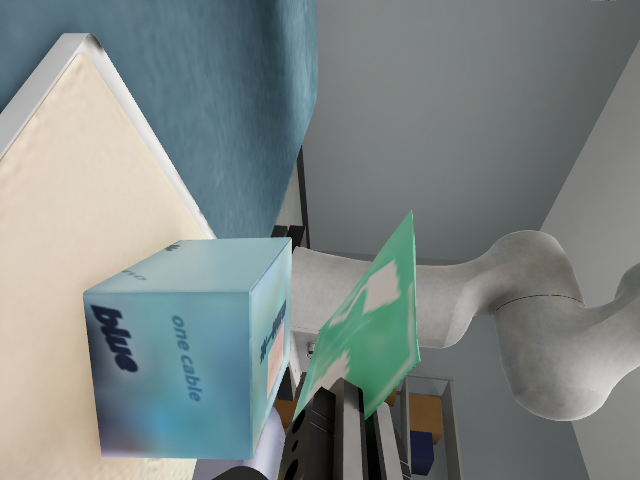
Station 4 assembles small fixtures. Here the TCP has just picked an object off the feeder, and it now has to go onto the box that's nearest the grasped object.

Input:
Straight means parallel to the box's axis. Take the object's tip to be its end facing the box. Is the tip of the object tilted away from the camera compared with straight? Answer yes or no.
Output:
no
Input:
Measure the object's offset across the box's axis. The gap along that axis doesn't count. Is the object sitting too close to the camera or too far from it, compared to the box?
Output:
Too close
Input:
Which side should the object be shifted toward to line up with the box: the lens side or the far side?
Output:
the far side
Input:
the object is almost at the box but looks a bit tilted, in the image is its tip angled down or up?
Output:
its tip is angled up.
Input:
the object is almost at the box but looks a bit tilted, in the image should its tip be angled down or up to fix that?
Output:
its tip should be angled down.
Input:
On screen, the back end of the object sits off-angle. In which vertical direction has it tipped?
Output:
Down
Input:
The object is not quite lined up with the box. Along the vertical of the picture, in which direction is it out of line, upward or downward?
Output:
Upward
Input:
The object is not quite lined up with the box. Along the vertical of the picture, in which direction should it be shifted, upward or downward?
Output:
Downward
